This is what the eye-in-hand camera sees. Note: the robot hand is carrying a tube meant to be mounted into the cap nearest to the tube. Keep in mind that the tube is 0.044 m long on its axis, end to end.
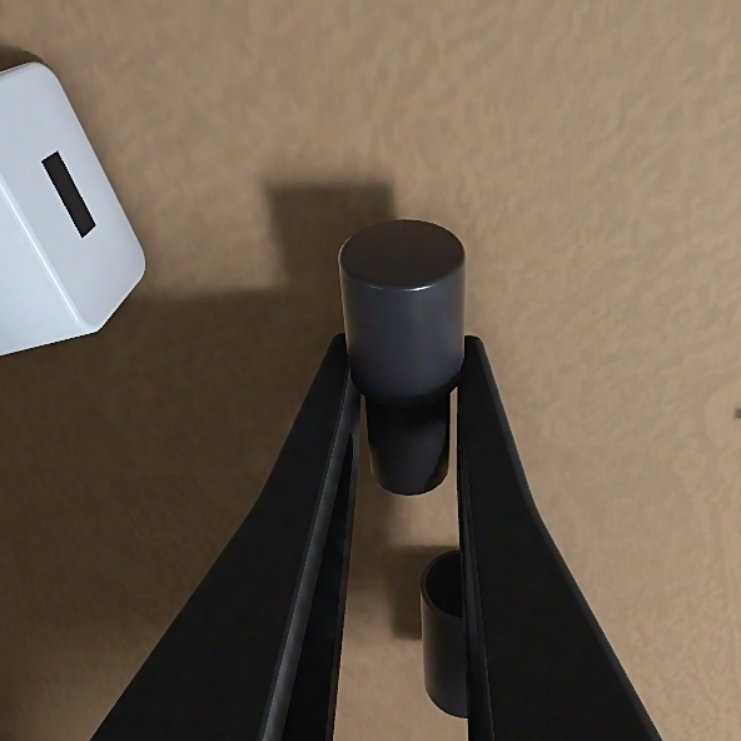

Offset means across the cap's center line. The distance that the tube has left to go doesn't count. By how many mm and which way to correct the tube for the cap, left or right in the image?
10 mm right
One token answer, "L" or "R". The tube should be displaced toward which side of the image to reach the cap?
R
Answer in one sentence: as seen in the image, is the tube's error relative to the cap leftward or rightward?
Its error is leftward.
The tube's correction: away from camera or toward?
Away from the camera.
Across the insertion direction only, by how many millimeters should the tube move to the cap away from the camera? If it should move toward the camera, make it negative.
+4 mm
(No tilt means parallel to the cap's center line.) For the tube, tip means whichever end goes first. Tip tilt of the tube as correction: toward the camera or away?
As correction, the tip should be tilted 8° toward the camera.
